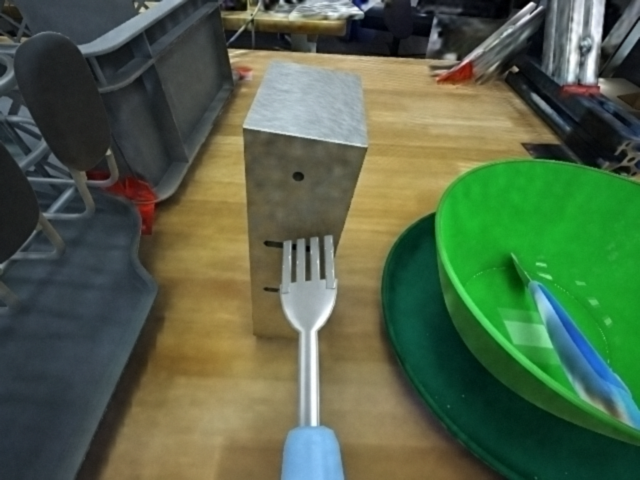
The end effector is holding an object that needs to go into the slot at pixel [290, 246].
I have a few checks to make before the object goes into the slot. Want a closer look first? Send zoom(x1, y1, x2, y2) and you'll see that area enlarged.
zoom(140, 140, 480, 480)
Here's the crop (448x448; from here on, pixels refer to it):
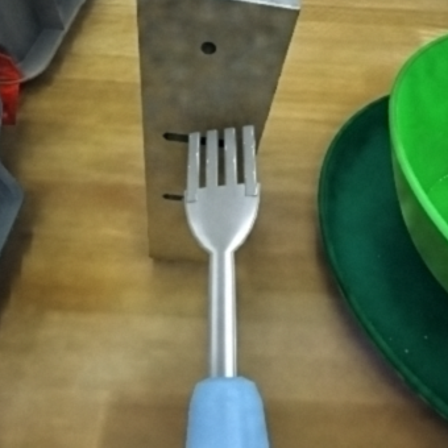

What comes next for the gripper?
Swing the object's rear end 6° left and 9° closer to the camera, pivoting on its leading end. Shift the object 6.0 mm left and 10.4 mm farther from the camera. Then slide it straight in.

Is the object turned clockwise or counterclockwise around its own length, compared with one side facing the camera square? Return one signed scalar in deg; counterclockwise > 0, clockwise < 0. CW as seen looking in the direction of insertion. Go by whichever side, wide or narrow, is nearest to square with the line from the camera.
13
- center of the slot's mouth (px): (198, 140)
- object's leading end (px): (221, 129)
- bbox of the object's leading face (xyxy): [188, 123, 254, 135]
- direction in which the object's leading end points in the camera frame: [-0.03, -0.86, 0.52]
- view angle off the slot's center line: 51°
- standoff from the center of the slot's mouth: 3.9 mm
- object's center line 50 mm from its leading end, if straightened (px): (200, 335)
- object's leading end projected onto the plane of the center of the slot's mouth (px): (222, 118)
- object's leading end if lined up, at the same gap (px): (196, 150)
